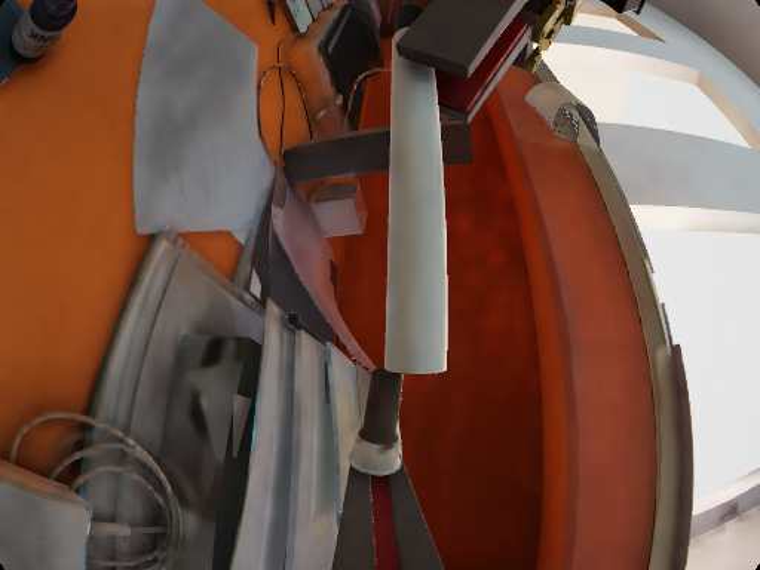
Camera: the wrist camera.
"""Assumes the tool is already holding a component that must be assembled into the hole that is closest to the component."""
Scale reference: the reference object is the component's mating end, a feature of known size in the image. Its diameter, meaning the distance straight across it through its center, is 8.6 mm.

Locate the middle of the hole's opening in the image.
(415, 369)
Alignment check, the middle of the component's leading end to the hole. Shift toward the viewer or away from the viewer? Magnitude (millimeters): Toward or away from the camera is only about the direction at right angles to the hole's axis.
Can't tell exactly from this view: probably between 15.0 mm toward and 3.0 mm toward. I'd look again from closer, or from another side.
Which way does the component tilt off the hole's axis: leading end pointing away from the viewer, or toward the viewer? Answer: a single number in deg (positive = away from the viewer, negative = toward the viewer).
-8
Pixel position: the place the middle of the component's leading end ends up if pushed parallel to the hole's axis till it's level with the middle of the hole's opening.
(387, 366)
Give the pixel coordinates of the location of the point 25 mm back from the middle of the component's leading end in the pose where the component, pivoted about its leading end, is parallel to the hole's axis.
(386, 460)
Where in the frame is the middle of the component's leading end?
(387, 371)
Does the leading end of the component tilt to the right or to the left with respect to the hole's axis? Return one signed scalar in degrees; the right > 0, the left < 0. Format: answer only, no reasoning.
7
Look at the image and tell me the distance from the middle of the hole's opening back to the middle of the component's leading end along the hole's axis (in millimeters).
1.3 mm
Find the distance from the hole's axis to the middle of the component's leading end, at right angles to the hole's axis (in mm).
8.4 mm
